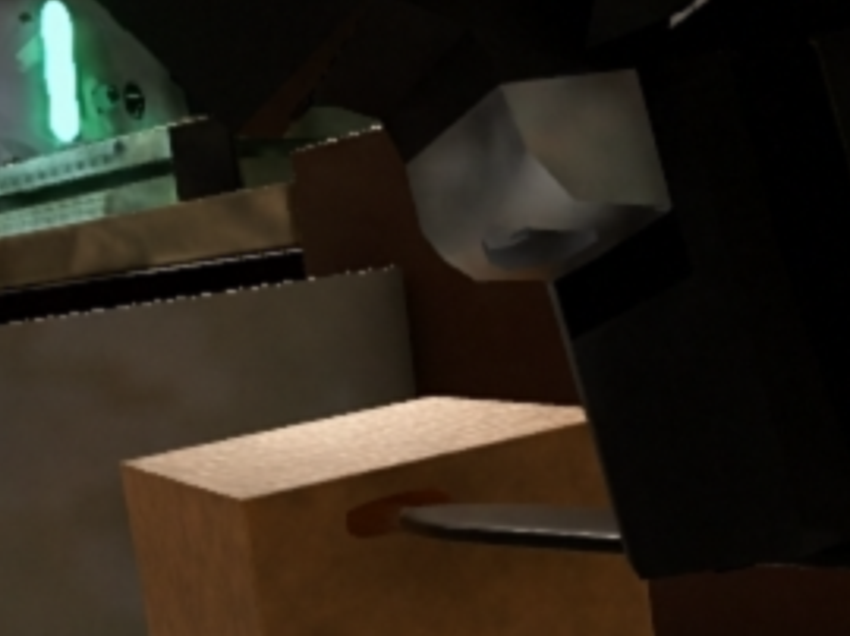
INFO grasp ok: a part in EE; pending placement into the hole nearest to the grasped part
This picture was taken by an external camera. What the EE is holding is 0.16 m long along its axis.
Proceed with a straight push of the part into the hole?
Not yet. Swing the part's back end 5 degrees toward the bottom of the picture, pivoting on its leading end. Then push it straight in.
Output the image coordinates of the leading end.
(415, 518)
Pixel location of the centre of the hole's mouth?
(399, 513)
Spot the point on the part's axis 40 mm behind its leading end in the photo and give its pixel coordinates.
(617, 529)
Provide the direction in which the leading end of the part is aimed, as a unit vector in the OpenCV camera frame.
[-0.32, 0.02, 0.95]
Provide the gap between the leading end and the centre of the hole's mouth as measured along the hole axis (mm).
5 mm
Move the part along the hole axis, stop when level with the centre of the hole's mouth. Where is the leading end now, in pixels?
(396, 513)
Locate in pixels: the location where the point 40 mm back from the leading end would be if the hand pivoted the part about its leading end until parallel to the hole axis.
(616, 569)
